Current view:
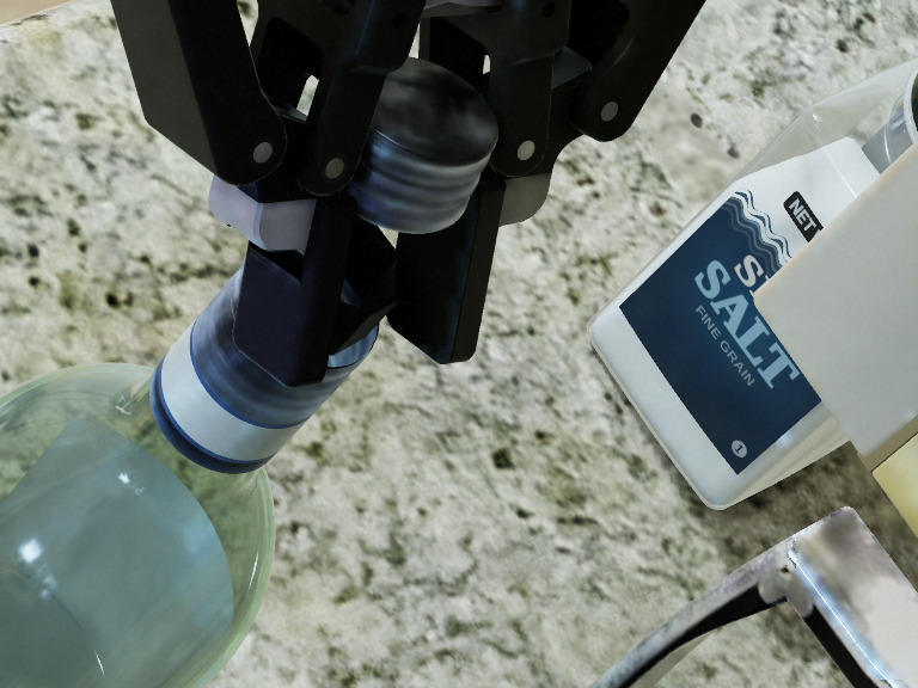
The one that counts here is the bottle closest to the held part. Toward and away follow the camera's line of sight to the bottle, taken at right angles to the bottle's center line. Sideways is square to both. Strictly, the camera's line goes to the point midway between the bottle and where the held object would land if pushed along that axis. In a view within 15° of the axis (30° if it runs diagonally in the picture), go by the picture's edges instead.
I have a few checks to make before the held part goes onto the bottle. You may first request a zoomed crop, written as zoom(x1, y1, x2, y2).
zoom(130, 0, 510, 380)
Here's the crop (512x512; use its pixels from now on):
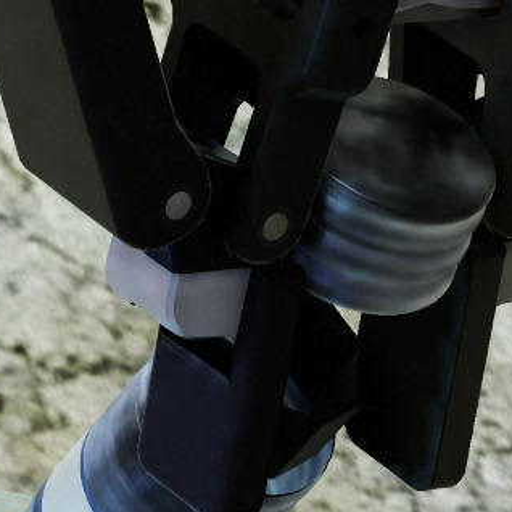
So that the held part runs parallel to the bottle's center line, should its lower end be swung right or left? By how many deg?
14° left
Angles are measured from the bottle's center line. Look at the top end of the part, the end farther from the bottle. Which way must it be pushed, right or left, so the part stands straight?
Right
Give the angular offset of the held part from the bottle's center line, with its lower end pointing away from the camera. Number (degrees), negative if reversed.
-8
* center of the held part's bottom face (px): x=349, y=243
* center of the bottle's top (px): x=294, y=350
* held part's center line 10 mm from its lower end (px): x=374, y=188
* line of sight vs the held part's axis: 54°
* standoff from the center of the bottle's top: 25 mm
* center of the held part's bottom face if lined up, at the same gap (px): x=377, y=258
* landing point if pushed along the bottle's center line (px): x=267, y=336
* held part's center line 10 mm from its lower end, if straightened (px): x=384, y=203
